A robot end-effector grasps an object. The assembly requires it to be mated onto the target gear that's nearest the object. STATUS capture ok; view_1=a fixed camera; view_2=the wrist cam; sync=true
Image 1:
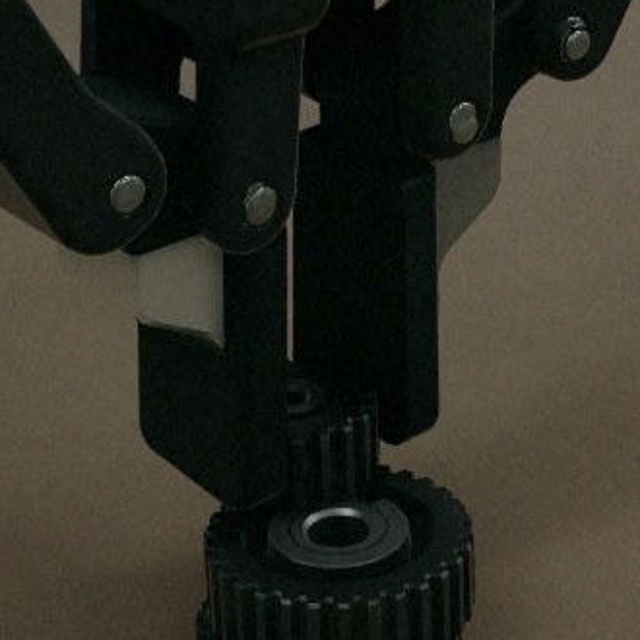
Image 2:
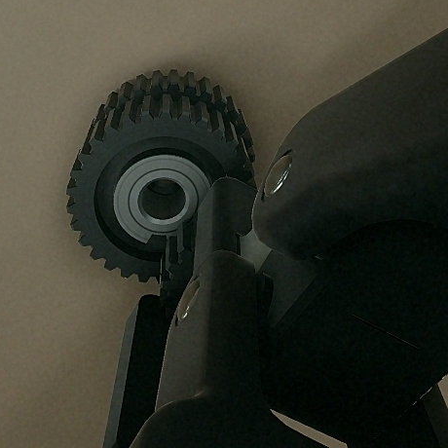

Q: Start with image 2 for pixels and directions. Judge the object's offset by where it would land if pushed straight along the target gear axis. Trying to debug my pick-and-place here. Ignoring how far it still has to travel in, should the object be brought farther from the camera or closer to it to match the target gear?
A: Closer
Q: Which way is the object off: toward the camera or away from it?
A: Away from the camera, 12.5 mm.
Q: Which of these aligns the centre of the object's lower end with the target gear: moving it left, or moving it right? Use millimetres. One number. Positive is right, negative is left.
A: -9.8
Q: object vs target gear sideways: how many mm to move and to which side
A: 9.8 mm, left
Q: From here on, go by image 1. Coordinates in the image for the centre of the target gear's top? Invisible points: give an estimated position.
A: (337, 527)
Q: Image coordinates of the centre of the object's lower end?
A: (291, 462)
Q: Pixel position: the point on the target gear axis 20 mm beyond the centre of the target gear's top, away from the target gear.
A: (331, 379)
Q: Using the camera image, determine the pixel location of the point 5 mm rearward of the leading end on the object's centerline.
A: (290, 428)
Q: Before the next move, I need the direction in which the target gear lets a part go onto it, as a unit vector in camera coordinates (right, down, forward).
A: [0.04, 0.92, 0.38]
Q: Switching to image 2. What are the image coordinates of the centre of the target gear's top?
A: (164, 201)
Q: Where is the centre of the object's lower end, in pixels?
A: (224, 262)
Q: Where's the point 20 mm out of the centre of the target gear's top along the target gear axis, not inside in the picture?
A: (161, 260)
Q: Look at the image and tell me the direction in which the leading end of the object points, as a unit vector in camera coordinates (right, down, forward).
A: [-0.14, -0.23, 0.96]
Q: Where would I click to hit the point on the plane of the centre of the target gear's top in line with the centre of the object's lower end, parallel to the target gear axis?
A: (224, 260)
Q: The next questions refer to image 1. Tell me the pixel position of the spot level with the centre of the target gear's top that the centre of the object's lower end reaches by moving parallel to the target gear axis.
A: (292, 466)
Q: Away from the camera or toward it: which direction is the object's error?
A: Away from the camera.
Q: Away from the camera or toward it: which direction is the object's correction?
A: Toward the camera.
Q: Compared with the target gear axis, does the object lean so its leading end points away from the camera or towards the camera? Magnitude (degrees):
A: 0°
